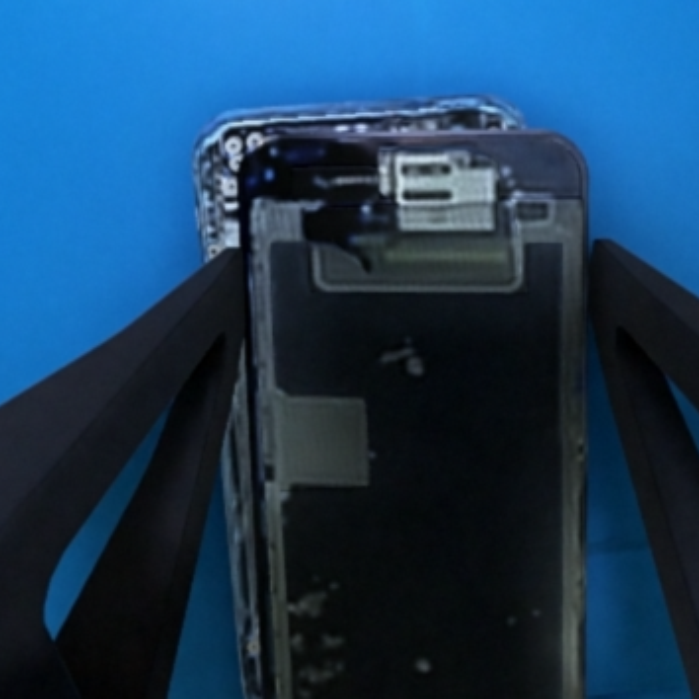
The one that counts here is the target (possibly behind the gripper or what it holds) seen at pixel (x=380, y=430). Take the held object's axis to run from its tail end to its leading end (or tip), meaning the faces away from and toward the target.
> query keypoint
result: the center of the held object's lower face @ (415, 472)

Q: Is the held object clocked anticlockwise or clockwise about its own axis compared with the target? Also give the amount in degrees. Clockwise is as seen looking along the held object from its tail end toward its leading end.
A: 1° clockwise

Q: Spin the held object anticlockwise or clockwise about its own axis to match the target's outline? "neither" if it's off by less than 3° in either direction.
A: neither

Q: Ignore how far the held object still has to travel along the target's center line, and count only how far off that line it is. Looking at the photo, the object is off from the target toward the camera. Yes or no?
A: No

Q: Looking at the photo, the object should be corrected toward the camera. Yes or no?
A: Yes

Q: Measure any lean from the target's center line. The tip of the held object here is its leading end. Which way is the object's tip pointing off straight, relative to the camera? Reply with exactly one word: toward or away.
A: away

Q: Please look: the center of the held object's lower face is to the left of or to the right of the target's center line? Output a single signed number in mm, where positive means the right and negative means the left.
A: 6

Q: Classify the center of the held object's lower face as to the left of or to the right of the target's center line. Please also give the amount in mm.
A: 6 mm right

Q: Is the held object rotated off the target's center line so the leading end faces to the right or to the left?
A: Right

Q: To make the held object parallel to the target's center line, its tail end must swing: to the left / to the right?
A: Right

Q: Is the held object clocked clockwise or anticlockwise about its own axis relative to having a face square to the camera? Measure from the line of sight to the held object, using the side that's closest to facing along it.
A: Anticlockwise
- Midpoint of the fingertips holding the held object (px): (414, 270)
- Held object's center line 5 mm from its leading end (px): (415, 492)
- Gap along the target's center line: 8 mm
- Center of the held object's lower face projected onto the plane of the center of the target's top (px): (410, 443)
